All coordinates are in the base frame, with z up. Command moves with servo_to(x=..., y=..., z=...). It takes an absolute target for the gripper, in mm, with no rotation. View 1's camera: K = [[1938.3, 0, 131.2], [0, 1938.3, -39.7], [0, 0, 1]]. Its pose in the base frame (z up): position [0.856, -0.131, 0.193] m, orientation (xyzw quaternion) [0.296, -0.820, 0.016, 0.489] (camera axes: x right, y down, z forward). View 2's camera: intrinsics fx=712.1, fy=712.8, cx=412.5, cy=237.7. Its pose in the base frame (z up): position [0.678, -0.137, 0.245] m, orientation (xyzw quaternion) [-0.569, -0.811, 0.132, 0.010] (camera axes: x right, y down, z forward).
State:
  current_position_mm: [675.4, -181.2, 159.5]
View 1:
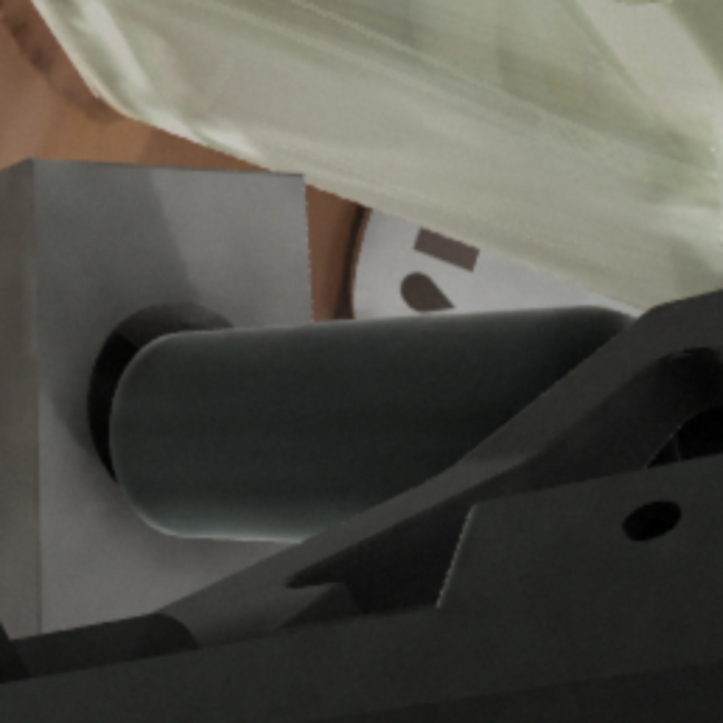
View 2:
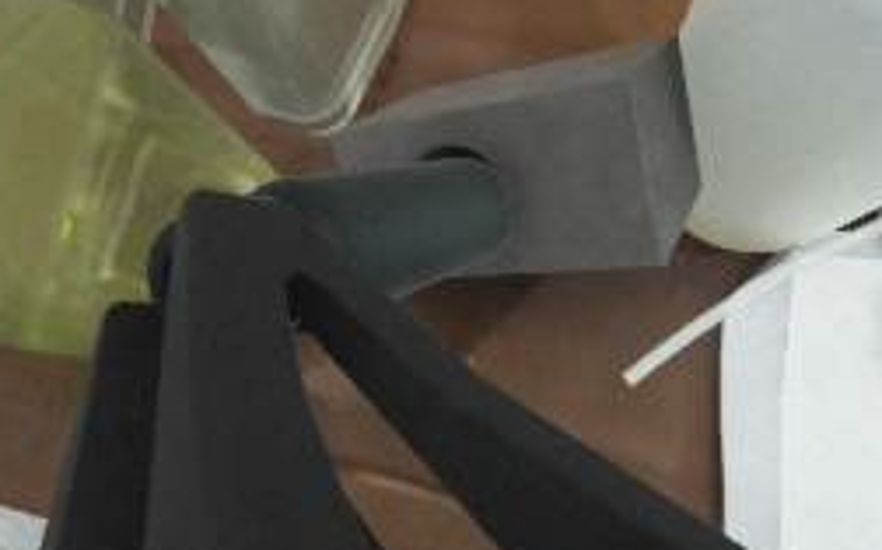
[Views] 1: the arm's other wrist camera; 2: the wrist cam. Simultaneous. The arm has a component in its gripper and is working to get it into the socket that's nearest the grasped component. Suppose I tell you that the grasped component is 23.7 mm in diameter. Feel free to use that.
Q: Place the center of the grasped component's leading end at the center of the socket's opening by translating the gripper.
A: servo_to(x=673.1, y=-184.6, z=157.4)
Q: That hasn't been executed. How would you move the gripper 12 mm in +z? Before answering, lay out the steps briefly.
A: Now at [675.4, -181.2, 159.5]
Move by [0.0, 0.0, 12.0]
x: 675.4 + 0.0 = 675.4
y: -181.2 + 0.0 = -181.2
z: 159.5 + 12.0 = 171.5
=> servo_to(x=675.4, y=-181.2, z=171.5)
